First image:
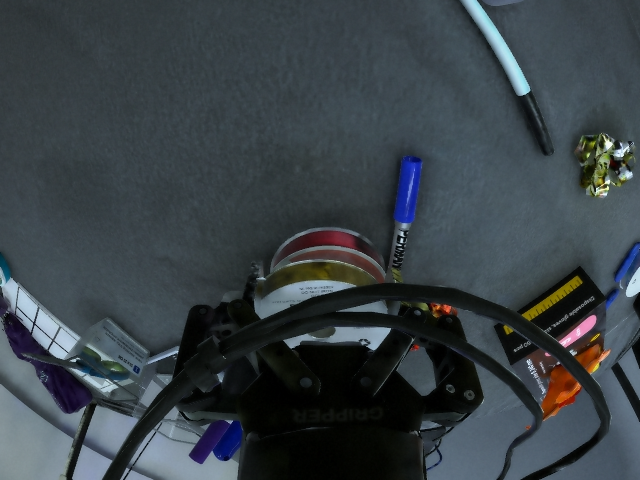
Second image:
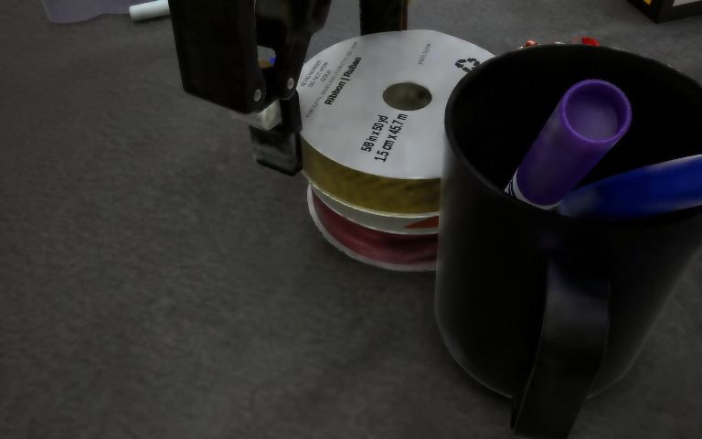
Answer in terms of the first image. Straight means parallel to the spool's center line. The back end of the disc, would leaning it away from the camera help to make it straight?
No
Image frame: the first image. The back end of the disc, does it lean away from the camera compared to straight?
Yes
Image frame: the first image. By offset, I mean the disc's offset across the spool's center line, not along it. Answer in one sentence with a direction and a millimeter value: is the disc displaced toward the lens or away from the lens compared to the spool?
It is displaced 1.3 mm toward the lens.
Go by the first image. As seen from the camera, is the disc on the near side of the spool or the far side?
near
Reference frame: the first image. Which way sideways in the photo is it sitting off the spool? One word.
left
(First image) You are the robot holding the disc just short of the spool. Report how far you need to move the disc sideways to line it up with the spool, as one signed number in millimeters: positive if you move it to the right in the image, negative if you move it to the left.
+5.5 mm
